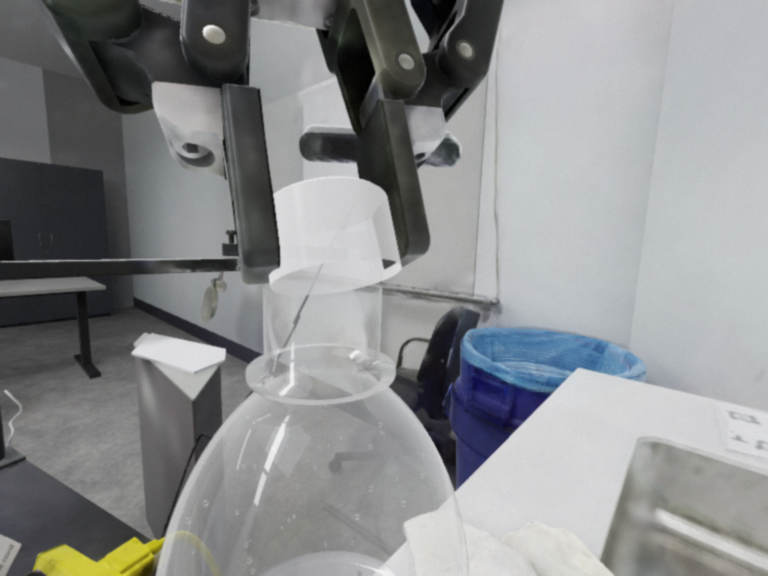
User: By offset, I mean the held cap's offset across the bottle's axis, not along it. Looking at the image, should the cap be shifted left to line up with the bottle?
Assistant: Yes

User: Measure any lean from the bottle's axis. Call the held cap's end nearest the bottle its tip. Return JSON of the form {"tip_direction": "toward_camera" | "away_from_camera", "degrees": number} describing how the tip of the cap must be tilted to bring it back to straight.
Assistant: {"tip_direction": "away_from_camera", "degrees": 20}

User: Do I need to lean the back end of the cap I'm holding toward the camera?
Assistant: Yes.

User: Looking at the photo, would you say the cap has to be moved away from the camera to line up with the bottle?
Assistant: No

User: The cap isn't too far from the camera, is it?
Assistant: Yes, it is.

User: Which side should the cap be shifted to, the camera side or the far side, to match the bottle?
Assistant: The camera side, 3 mm.

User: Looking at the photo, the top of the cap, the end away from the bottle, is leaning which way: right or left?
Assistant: left
